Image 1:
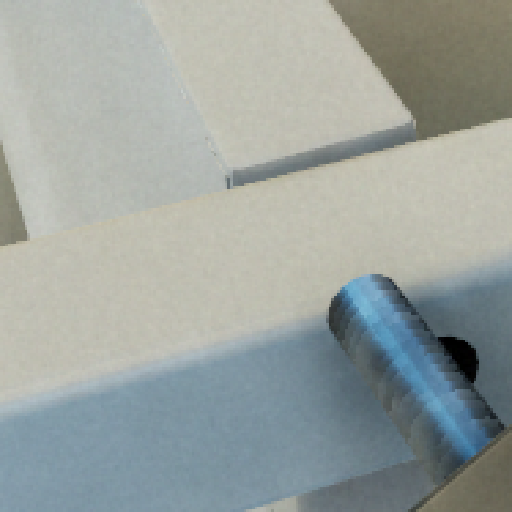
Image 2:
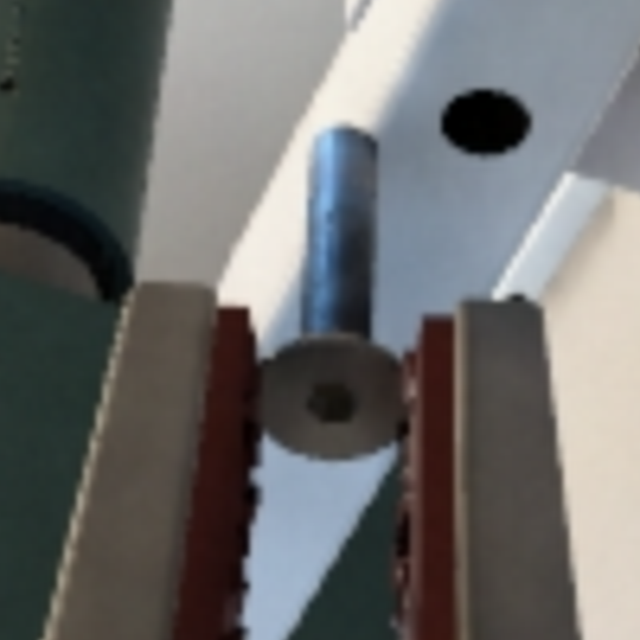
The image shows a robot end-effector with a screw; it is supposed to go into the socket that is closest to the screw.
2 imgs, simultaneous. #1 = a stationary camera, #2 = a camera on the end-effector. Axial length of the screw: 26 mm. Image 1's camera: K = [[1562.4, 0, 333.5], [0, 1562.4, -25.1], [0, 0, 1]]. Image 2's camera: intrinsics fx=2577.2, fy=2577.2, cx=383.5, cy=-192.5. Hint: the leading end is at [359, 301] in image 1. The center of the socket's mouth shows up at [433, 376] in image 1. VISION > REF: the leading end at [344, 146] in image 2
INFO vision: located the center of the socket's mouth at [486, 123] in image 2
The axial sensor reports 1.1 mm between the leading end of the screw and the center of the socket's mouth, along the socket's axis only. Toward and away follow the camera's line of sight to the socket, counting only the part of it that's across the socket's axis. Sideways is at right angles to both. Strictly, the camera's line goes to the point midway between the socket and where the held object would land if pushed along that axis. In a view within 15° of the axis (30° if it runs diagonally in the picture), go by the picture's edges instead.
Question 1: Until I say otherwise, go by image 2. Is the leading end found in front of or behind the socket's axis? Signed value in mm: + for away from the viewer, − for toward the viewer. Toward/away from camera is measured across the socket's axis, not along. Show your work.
Image 2: leading end at [344, 146], socket at [486, 123]
Image 1: leading end at [359, 301], socket at [433, 376]
Let g be the gap along the axis, d the offset away from image 2's camera, and s the offset to the right in image 2
s ≈ -10.0 mm
In image 2 it looks 1.5 mm out along the axis: 0.66 g + 0.75 d + 0.03 s = 1.5
In image 1 it looks -1.5 mm across the axis (right is positive): -1.0 d + 0.01 s = -1.5
Solving: g = 1.1 mm, d = 1.4 mm
=> 1.4

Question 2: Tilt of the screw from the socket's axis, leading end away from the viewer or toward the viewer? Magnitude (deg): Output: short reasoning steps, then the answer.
If it were straight, the screw would be seen about 42° from end-on
It's seen about 38° from end-on
Its tail end leans 42 - 38 = 4° toward the viewer, so its leading end points away from the viewer
=> Away, 4°

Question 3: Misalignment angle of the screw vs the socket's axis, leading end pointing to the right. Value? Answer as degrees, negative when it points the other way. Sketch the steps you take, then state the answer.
Leading end at [344, 146]
20 mm back along its center line: [335, 339]
If it were straight, that would be at [333, 357]
The difference has a component of 2.4 px to the right
At about 15.61 px/mm, that's 2.4 / 15.61 = 0.2 mm
Its tail end leans asin(0.2 / 20) = 1° that way, so its leading end points to the left
=> -1

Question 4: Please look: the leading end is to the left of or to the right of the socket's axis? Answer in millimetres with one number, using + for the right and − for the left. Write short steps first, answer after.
Leading end at [344, 146], socket at [486, 123]
Gap along the axis ≈ 1.1 mm
Pushed straight in, it lands at [345, 135]
Its miss has a component of 140.8 px to the left
Scale that way ≈ 14.13 px/mm
Offset = 140.8 / 14.13 = 10.0 mm
=> -10.0
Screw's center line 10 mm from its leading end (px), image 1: [435, 406]
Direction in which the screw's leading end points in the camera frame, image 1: [-0.40, -0.40, 0.82]
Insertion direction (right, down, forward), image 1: [-0.33, -0.44, 0.84]
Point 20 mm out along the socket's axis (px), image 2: [489, 331]
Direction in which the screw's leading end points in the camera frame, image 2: [0.02, -0.51, 0.86]
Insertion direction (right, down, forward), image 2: [0.02, -0.57, 0.82]
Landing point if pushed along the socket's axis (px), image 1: [353, 290]
